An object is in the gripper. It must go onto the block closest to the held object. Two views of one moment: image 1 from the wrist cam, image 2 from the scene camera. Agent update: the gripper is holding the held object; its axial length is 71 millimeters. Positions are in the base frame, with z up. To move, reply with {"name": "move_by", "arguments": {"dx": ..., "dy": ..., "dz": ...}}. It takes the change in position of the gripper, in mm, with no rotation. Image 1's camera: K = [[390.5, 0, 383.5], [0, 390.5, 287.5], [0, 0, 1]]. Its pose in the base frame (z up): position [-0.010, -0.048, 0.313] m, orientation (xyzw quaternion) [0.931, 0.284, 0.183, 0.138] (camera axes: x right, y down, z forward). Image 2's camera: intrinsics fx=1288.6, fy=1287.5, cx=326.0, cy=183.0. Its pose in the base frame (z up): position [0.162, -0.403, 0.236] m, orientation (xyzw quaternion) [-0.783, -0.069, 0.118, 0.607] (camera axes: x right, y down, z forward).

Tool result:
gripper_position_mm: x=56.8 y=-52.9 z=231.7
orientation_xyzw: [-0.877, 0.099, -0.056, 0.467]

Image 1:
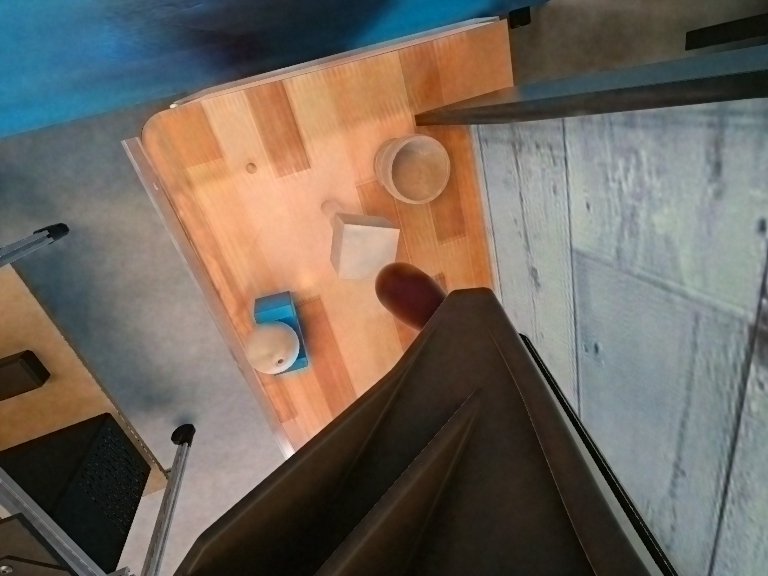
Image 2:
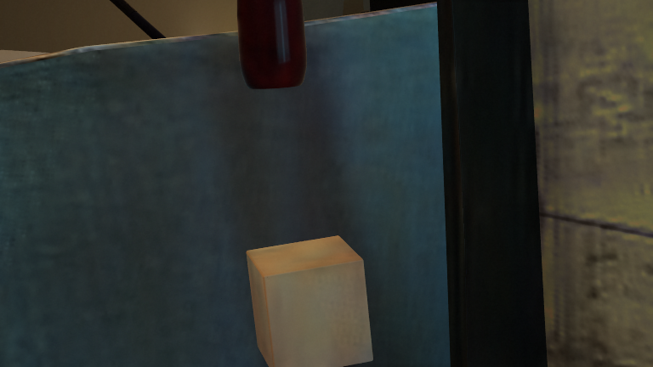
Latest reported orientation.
[-0.877, 0.099, -0.056, 0.467]
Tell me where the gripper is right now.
x=56.8 y=-52.9 z=231.7
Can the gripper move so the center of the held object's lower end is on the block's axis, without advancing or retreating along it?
{"name": "move_by", "arguments": {"dx": 3.2, "dy": -1.6, "dz": 0.0}}
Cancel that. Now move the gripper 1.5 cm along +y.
{"name": "move_by", "arguments": {"dx": 0.0, "dy": 15.0, "dz": 0.0}}
